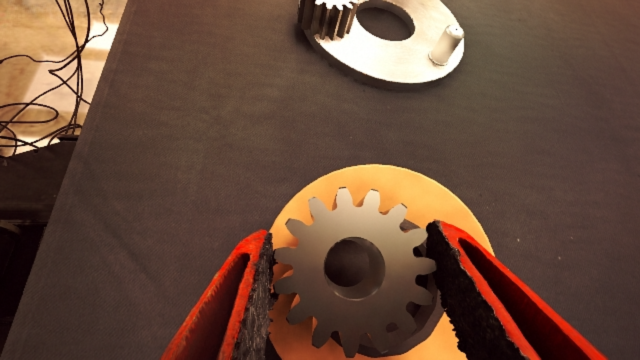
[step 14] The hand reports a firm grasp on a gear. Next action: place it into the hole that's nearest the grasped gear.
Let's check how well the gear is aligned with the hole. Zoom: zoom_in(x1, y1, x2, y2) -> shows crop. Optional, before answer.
zoom_in(120, 60, 420, 360)
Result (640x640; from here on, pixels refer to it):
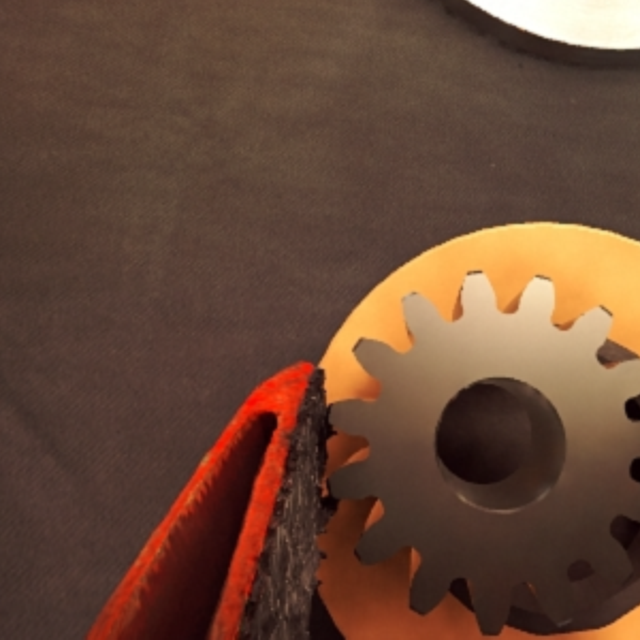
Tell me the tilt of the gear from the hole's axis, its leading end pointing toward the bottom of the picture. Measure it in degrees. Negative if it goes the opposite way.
1
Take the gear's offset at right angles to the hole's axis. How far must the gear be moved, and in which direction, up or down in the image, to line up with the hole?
6.9 mm down
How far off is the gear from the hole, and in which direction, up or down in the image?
6.9 mm up
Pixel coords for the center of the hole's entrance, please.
(545, 472)
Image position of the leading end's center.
(482, 432)
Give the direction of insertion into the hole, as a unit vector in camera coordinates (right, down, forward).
[0.08, 0.17, 0.98]
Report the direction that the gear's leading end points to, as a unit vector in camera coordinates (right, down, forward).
[-0.01, 0.20, 0.98]
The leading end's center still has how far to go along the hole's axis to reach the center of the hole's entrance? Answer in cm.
Can't tell exactly when looking along the axis: about 0.00 to 1.10 cm. A side view would help.
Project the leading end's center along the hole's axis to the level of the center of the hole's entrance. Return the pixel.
(482, 428)
